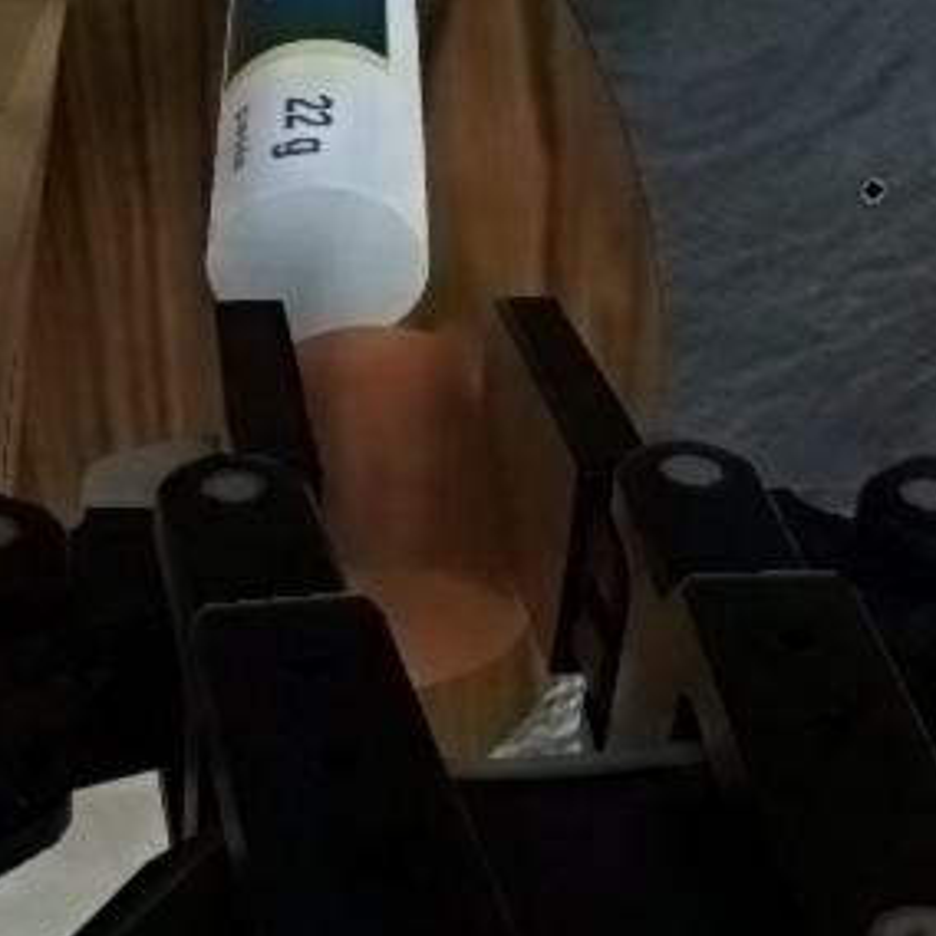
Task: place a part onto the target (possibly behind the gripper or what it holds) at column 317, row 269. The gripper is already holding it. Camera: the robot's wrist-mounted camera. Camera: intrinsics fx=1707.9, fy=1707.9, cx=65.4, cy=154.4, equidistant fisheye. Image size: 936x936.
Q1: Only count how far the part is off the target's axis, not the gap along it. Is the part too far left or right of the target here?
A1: right
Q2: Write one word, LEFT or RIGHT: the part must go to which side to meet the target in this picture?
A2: LEFT
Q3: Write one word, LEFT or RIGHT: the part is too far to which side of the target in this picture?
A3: RIGHT
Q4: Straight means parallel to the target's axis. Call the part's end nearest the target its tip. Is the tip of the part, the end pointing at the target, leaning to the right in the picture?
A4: No
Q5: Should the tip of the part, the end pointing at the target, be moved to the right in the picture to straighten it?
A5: Yes
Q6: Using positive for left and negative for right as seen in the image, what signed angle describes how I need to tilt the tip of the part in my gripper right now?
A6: -6°
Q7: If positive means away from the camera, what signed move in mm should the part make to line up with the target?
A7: +1 mm
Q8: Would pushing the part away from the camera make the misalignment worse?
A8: No
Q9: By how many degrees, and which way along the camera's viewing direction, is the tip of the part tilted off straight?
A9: 3° toward the camera
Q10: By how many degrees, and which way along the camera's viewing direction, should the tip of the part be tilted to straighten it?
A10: 3° away from the camera
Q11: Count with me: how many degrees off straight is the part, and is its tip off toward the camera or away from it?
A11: 3 degrees, toward the camera.
